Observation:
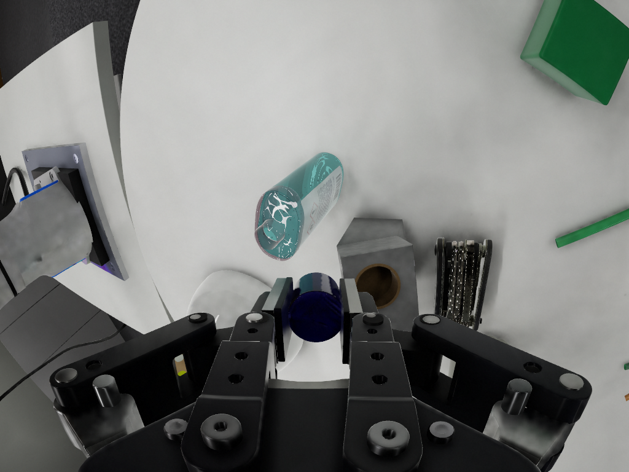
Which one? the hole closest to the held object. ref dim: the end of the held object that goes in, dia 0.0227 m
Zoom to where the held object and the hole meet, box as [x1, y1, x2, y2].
[210, 130, 500, 420]
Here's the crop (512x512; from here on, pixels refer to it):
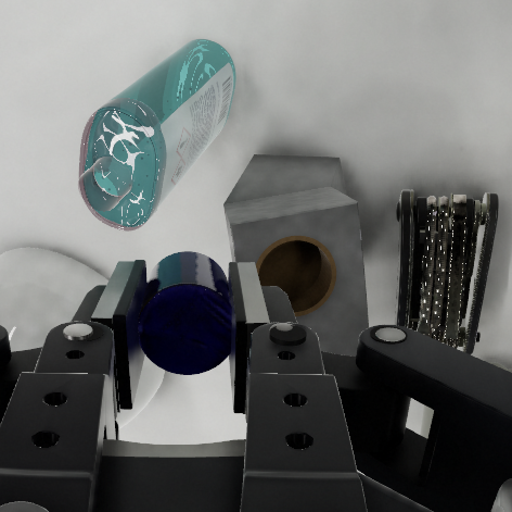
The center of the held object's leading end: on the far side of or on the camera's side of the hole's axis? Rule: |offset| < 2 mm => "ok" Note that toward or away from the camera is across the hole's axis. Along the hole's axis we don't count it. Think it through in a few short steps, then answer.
Leading end at (187, 290), hole at (295, 277)
Gap along the axis ≈ 41.6 mm
Pushed straight in, it lands at (188, 251)
Its miss has a component of 57.6 px towards the camera
Scale that way ≈ 2.78 px/mm
Offset = 57.6 / 2.78 = 20.7 mm
So: Camera's side
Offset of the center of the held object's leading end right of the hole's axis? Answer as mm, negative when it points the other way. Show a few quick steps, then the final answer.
Leading end at (187, 290), hole at (295, 277)
Gap along the axis ≈ 41.6 mm
Pushed straight in, it lands at (188, 251)
Its miss has a component of 94.2 px left
Scale that way ≈ 2.9 px/mm
Offset = 94.2 / 2.9 = 32.5 mm
So: -32.5
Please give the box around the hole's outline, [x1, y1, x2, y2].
[258, 240, 331, 312]
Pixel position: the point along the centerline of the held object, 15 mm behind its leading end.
(187, 311)
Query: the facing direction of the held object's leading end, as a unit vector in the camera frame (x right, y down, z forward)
[0.01, -0.18, 0.98]
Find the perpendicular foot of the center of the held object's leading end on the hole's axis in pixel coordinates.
(321, 320)
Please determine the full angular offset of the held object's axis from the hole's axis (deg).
3
